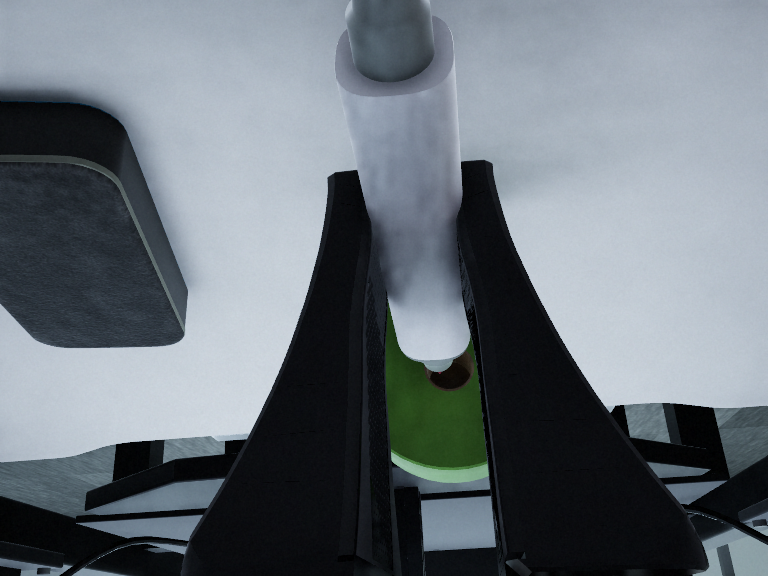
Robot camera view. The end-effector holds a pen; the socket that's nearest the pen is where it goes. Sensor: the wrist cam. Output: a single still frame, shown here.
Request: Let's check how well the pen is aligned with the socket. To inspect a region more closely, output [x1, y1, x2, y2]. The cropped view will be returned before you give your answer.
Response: [370, 300, 490, 420]
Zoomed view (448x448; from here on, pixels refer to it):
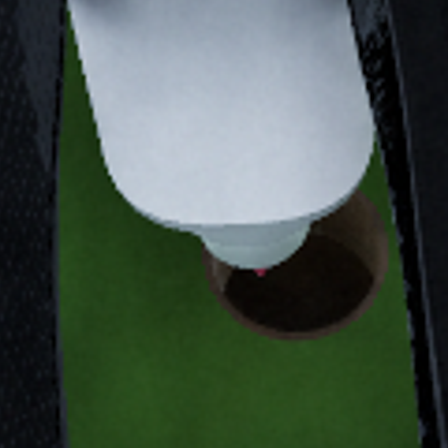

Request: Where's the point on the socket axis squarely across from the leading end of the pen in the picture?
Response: [294, 244]

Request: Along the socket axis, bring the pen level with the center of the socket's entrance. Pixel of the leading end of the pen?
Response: [262, 278]

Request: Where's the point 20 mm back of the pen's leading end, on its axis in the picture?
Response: [241, 129]

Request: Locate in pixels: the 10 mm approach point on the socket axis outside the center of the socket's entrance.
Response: [290, 201]

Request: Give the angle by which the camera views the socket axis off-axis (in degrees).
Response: 19°

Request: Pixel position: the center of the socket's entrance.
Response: [295, 251]

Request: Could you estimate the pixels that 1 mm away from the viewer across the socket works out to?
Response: 14.2

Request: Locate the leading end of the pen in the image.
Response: [261, 271]

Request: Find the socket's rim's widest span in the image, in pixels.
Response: 169 px

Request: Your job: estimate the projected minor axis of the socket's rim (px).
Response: 159 px

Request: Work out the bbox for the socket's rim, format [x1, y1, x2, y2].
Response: [211, 172, 379, 332]

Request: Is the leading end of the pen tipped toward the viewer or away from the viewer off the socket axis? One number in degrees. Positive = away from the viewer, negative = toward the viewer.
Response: -7

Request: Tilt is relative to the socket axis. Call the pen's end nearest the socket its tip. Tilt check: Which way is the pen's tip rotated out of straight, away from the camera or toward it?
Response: The tip is rotated 7° toward the camera.

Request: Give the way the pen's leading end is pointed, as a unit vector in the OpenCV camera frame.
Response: [0.12, 0.52, 0.84]

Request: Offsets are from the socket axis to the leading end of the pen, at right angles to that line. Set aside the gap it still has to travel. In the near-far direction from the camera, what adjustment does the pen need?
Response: Move it farther from the camera.

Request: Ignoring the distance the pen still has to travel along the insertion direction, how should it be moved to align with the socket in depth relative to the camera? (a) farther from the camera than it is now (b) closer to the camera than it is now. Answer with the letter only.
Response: a
